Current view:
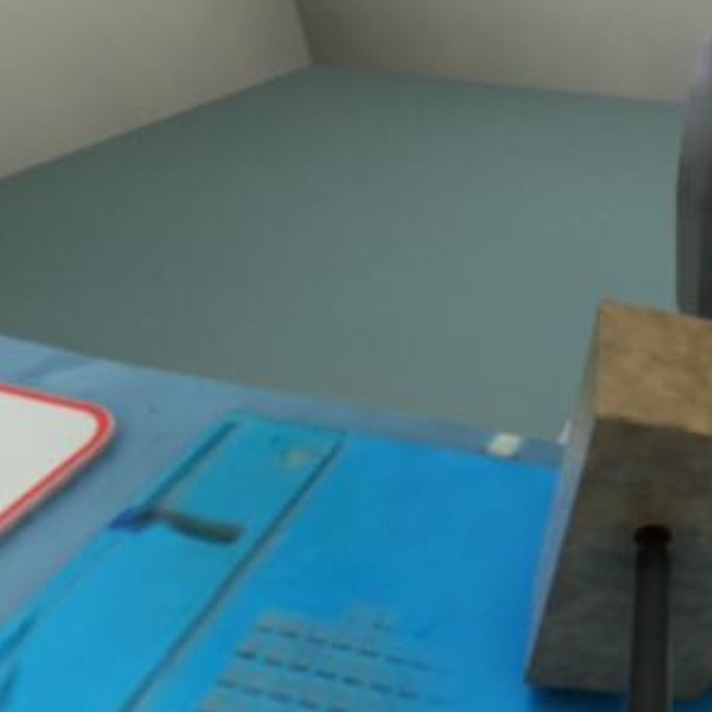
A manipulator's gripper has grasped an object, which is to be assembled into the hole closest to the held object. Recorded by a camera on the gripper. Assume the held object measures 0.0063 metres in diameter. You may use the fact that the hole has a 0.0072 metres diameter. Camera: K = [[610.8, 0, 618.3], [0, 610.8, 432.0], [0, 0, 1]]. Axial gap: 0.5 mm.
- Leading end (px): (654, 546)
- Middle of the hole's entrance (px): (652, 537)
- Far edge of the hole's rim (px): (652, 548)
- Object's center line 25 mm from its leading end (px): (649, 663)
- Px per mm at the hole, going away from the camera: 3.3
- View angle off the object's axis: 44.3°
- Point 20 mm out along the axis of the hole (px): (657, 638)
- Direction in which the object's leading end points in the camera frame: [0.08, -0.55, 0.83]
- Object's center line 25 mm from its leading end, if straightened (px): (661, 678)
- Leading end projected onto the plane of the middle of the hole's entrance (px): (654, 544)
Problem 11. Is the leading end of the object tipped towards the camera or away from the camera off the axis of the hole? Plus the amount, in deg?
Away, 10.1°
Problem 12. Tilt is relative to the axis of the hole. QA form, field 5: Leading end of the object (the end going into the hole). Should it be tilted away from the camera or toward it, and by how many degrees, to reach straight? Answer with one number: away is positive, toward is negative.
-10.1°
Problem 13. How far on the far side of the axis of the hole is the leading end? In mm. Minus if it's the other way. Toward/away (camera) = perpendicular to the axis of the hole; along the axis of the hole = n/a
2.3
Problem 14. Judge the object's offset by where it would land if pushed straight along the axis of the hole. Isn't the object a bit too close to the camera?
No
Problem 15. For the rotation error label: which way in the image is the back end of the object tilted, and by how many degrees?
Left, 4.0°
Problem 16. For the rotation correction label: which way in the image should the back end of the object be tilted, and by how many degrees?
Right, 4.0°
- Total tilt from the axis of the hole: 10.8°
